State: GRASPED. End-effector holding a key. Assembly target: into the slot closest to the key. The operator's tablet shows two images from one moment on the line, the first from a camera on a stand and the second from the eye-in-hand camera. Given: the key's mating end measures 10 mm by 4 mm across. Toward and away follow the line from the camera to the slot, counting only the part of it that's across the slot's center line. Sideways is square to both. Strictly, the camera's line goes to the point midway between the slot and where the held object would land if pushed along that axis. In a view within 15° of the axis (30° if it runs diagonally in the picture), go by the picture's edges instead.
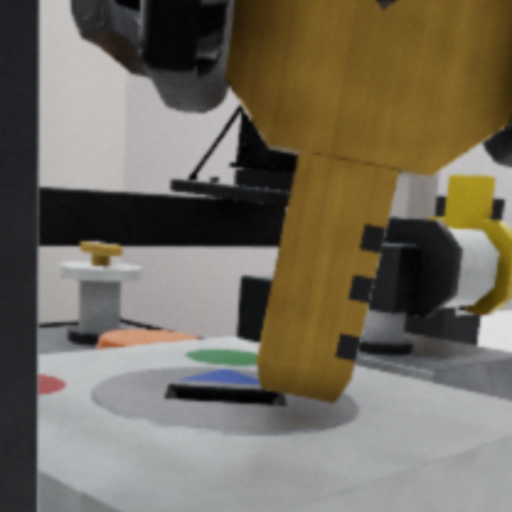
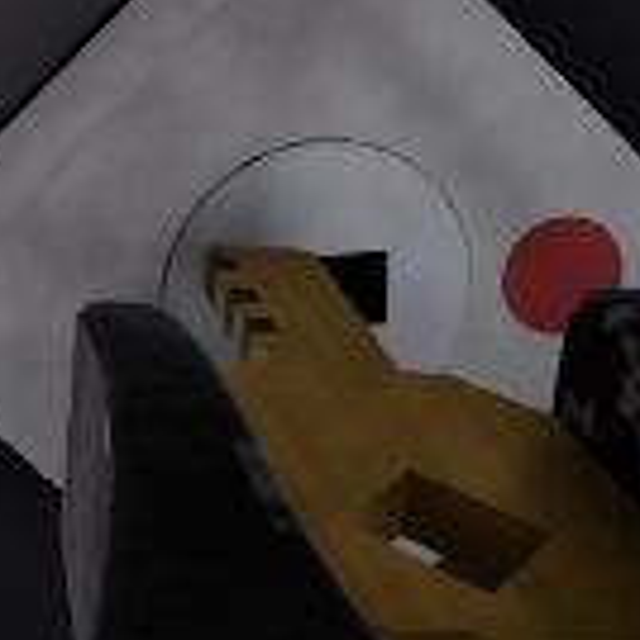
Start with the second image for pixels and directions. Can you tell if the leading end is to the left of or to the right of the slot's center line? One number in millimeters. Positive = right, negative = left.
-2.1

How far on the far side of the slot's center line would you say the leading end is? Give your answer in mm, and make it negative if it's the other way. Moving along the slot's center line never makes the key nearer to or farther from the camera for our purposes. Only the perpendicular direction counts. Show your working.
The second image: leading end at (247, 254), slot at (317, 292)
The first image: leading end at (297, 395), slot at (225, 394)
Let g be the gap along the axis, d the offset away from the second image's camera, and s the offset to the right in the second image
s ≈ -2.1 mm
In the second image it looks -6.3 mm out along the axis: 0.58 g + 0.82 d + 0.01 s = -6.3
In the first image it looks 0.4 mm out along the axis: 0.97 g + 0.17 d - 0.16 s = 0.4
Solving: g = 1.6 mm, d = -8.8 mm
=> -8.8

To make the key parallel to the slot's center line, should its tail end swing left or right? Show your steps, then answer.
Leading end at (247, 254)
30 mm back along its center line: (365, 439)
If it were straight, that would be at (418, 429)
The difference has a component of 44.6 px left
At about 13.81 px/mm, that's 44.6 / 13.81 = 3.2 mm
Its tail end leans asin(3.2 / 30) = 6° that way, so its leading end points right
=> right
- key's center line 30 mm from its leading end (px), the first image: (361, 99)
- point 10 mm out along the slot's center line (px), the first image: (231, 305)
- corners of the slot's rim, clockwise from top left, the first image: (173, 385), (277, 391), (281, 404), (170, 398)
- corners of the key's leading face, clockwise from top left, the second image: (199, 236), (299, 242), (296, 272), (196, 267)
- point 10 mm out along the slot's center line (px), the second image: (370, 343)
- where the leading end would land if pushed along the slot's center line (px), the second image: (240, 247)
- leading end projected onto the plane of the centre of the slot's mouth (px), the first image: (296, 410)

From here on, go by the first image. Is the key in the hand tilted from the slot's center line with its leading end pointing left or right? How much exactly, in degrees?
left, 7°
